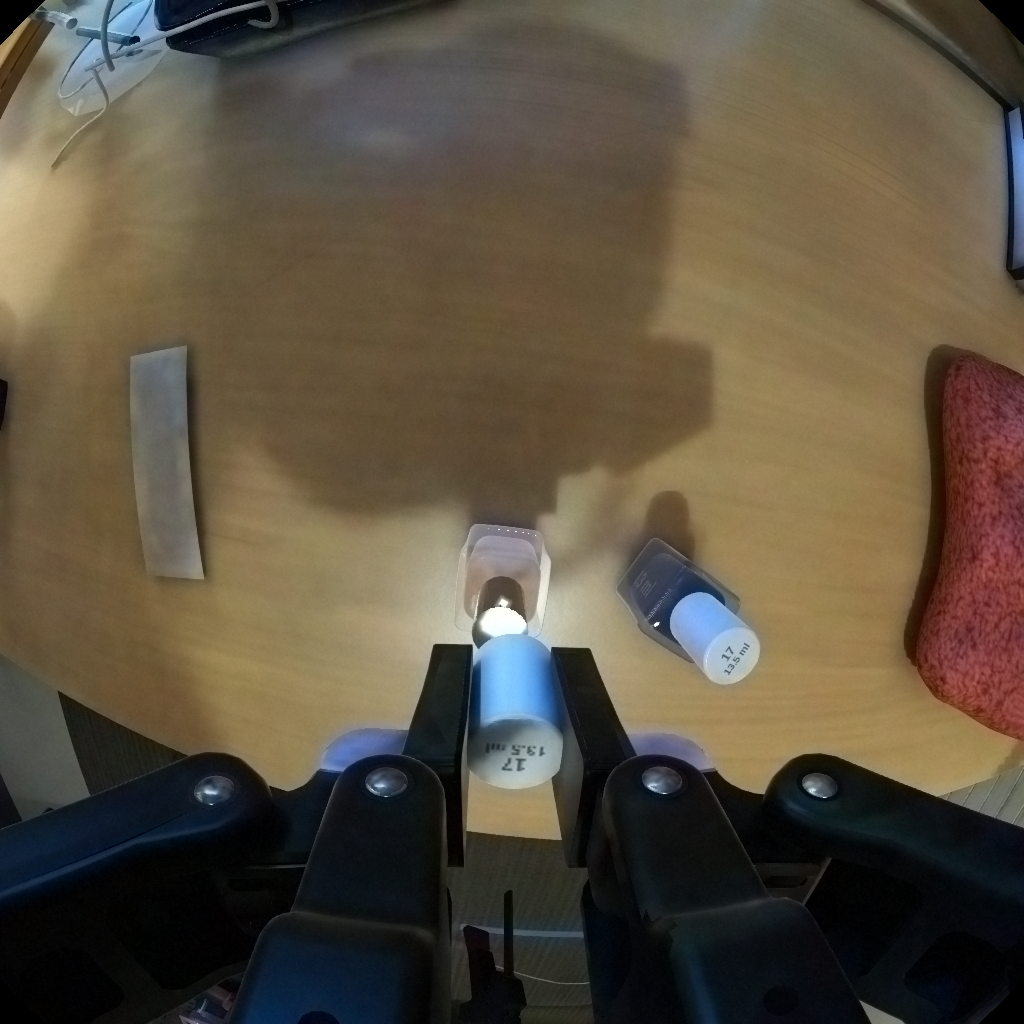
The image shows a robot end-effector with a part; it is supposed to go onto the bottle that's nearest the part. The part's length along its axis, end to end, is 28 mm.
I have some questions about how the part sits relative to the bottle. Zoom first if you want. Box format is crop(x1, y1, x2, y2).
crop(410, 560, 640, 790)
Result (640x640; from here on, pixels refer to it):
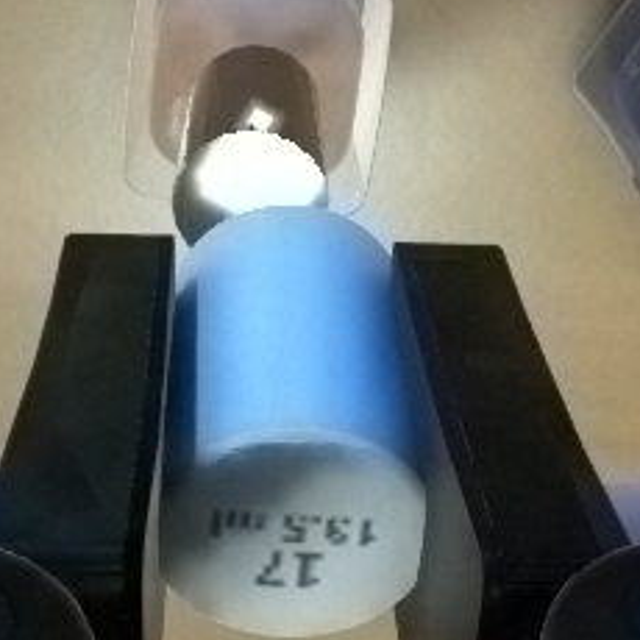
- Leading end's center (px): [287, 304]
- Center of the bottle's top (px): [250, 204]
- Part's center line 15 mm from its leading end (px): [290, 420]
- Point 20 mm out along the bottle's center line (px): [245, 317]
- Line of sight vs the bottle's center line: 23.5 degrees
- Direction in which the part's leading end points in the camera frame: [-0.01, -0.21, 0.98]
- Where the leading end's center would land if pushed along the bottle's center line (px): [286, 229]
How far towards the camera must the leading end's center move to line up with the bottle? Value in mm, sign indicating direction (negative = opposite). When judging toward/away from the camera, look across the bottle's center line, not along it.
2.3
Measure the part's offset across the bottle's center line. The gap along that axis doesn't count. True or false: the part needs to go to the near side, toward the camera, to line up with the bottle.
True
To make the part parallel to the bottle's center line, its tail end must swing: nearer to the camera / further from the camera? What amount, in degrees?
3.0 degrees nearer
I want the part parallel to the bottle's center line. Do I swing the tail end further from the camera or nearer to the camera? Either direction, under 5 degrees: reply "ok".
ok
